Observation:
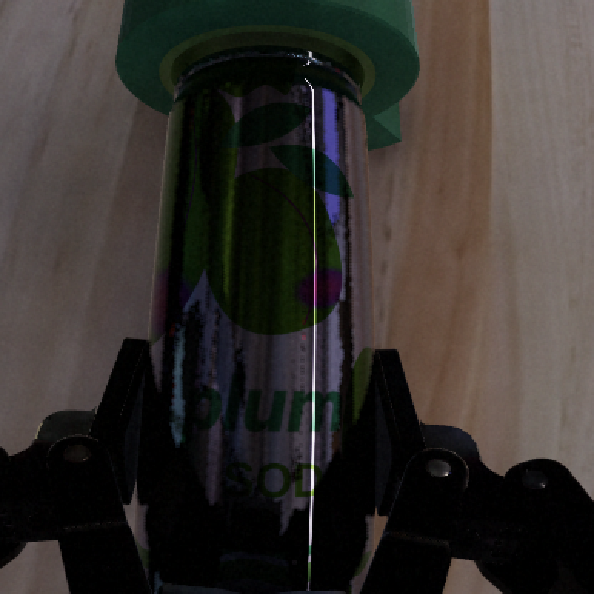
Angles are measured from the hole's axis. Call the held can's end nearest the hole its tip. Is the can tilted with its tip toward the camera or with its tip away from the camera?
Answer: It's tilted 5° with its tip away from the camera.
